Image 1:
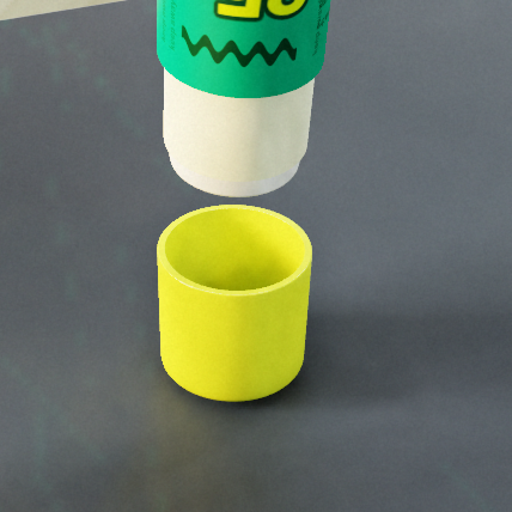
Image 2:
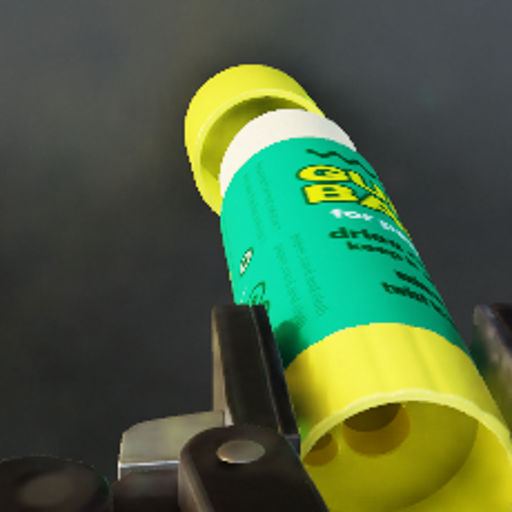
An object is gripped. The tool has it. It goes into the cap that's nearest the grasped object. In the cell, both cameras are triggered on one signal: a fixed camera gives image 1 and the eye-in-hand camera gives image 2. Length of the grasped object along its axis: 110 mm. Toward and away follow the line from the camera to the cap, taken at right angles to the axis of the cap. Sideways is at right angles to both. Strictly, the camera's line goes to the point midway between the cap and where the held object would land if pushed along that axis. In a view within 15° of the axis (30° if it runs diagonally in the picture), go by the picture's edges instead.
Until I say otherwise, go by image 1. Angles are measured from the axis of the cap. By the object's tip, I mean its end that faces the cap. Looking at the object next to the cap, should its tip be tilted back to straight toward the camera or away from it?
Its tip should be tilted back toward the camera.
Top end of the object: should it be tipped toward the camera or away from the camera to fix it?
away
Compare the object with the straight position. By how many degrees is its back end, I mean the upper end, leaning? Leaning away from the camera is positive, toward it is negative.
-5°
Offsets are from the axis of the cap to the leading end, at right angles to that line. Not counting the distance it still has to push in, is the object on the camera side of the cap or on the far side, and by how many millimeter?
On the far side, 3.8 mm.
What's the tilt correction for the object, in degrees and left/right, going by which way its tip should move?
2° right
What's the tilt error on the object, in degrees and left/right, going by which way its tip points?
2° left
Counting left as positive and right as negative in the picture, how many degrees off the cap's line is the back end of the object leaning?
-2°
